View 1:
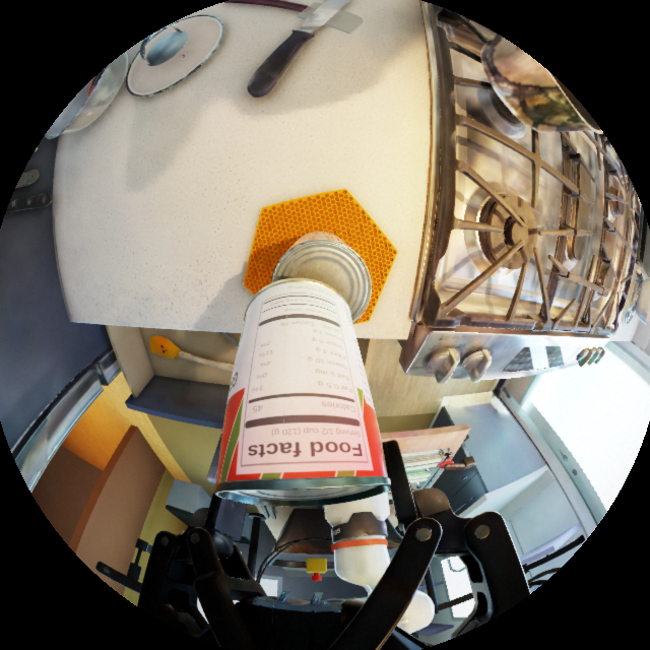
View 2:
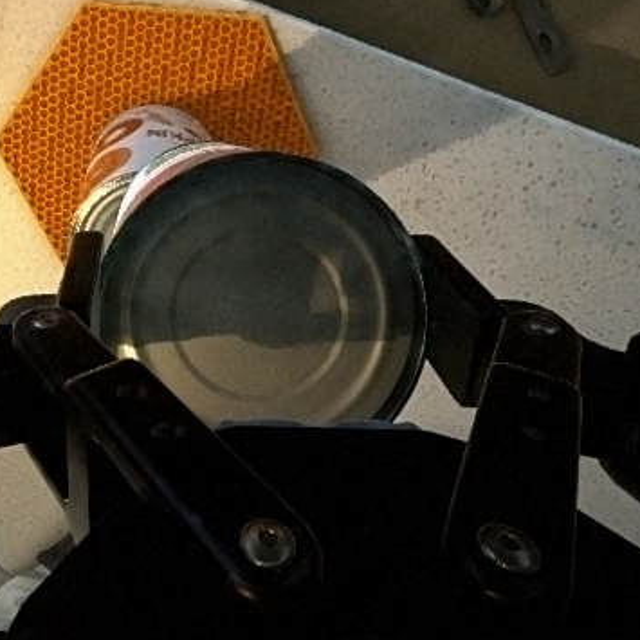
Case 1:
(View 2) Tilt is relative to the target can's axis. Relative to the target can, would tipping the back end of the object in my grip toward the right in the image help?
No
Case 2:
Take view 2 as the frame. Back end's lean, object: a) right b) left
a
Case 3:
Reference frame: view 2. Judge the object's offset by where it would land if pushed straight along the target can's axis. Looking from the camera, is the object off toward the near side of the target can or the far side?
Near side
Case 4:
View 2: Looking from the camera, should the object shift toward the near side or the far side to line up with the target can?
Far side
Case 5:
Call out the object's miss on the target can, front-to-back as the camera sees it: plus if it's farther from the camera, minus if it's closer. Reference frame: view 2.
-13 mm
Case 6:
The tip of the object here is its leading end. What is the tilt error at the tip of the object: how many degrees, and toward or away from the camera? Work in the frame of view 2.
15.9° away from the camera
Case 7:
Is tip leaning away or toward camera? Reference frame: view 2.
away
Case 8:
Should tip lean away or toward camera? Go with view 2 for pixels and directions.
toward
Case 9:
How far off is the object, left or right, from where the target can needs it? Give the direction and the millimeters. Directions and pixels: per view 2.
23 mm right
